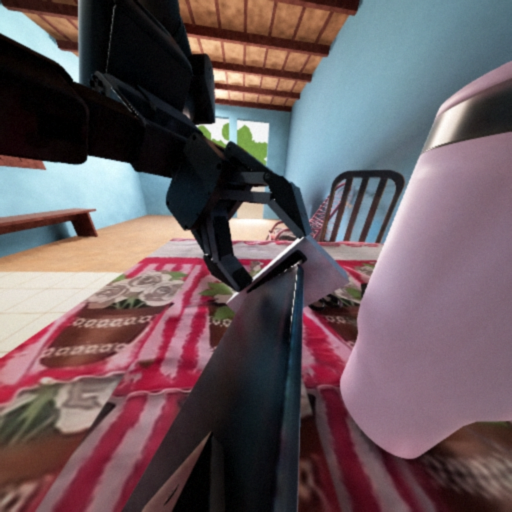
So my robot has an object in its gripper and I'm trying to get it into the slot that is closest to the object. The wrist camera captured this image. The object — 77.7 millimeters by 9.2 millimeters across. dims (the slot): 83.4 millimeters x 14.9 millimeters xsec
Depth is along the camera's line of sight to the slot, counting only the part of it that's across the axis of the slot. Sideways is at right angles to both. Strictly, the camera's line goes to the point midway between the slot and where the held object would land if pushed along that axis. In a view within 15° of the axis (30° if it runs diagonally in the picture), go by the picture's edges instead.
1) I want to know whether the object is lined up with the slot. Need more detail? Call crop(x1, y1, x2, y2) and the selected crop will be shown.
crop(120, 230, 390, 500)
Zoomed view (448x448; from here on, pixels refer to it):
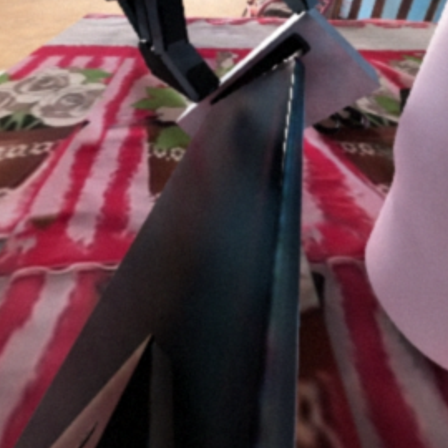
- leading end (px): (254, 85)
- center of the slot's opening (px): (254, 79)
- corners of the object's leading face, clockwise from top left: (215, 103), (292, 55), (300, 65), (222, 111)
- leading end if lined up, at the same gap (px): (252, 83)
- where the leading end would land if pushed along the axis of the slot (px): (255, 82)
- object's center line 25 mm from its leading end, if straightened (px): (242, 107)
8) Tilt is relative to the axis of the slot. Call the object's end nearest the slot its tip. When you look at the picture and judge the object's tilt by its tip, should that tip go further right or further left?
The tip should go further right.
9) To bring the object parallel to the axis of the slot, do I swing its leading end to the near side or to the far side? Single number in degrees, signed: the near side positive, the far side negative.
2.0
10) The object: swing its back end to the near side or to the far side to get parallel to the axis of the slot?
far side
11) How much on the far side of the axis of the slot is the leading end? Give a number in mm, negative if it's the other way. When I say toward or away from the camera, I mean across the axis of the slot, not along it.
1.1
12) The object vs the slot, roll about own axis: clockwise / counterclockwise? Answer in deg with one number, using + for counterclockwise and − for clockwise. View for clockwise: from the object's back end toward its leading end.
-6.6
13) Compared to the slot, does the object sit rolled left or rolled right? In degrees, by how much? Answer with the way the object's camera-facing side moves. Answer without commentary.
6.6° right
